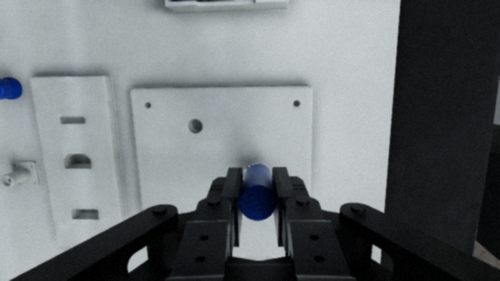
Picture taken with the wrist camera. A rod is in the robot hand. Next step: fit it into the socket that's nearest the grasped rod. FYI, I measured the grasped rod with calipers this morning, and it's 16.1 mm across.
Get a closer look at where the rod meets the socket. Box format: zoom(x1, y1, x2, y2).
zoom(210, 130, 330, 250)
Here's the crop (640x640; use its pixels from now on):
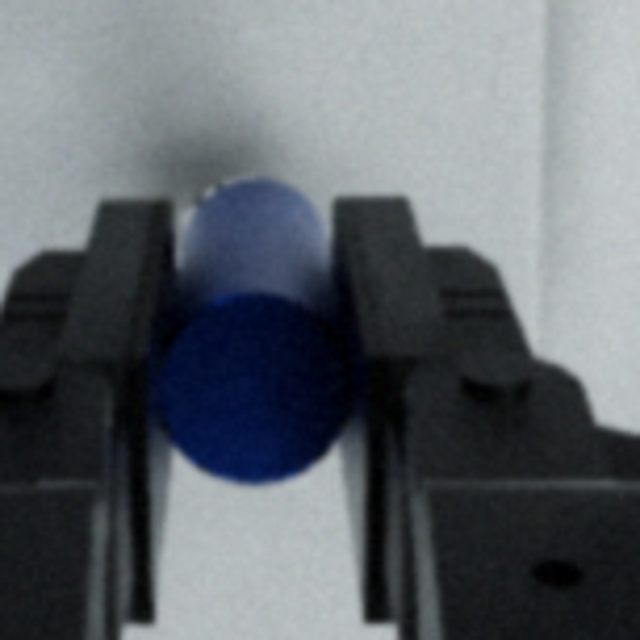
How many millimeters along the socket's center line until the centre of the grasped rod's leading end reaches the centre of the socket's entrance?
10.1 mm
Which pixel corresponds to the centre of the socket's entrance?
(252, 249)
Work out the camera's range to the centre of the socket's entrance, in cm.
19.5 cm
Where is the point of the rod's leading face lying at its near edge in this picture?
(270, 178)
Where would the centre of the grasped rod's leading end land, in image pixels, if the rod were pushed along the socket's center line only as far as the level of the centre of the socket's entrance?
(262, 221)
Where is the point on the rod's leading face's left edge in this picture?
(184, 234)
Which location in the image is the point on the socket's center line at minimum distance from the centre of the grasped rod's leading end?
(246, 278)
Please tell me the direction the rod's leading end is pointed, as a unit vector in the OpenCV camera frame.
[0.03, -0.12, 0.99]
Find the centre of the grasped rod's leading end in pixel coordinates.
(256, 249)
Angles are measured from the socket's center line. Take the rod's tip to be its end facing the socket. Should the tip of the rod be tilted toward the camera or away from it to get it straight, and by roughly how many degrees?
Toward the camera, 6°
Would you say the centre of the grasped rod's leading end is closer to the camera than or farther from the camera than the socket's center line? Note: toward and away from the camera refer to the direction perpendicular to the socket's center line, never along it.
Closer
